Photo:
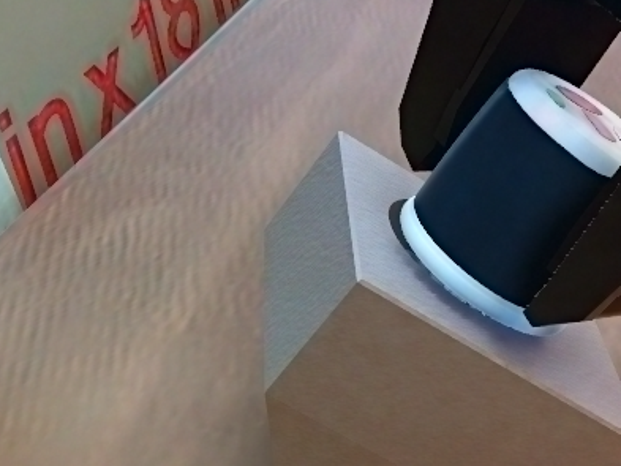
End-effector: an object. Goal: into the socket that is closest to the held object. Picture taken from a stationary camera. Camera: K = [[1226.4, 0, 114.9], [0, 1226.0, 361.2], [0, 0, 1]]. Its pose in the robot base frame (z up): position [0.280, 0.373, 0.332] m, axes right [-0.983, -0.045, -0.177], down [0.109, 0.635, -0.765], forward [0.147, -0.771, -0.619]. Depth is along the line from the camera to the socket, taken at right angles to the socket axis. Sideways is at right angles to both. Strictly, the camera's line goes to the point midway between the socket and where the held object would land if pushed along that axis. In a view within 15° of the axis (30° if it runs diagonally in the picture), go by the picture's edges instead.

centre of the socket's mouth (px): (470,263)
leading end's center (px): (476,270)
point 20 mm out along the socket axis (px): (550,173)
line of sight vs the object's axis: 72 degrees
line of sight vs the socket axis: 72 degrees
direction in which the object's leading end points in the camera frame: [-0.50, 0.69, 0.52]
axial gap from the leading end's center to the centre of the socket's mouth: 3 mm
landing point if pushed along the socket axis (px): (466,281)
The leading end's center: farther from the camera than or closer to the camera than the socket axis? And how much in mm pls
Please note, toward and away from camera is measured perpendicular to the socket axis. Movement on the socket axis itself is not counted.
9 mm closer
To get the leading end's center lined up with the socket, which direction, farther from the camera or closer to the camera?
farther
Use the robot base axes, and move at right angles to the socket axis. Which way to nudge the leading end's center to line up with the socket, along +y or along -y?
-y
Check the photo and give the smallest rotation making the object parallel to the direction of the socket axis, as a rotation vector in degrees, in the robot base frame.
[0, 0, 0]
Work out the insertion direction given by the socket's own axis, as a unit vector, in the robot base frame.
[0.64, 0.05, -0.76]
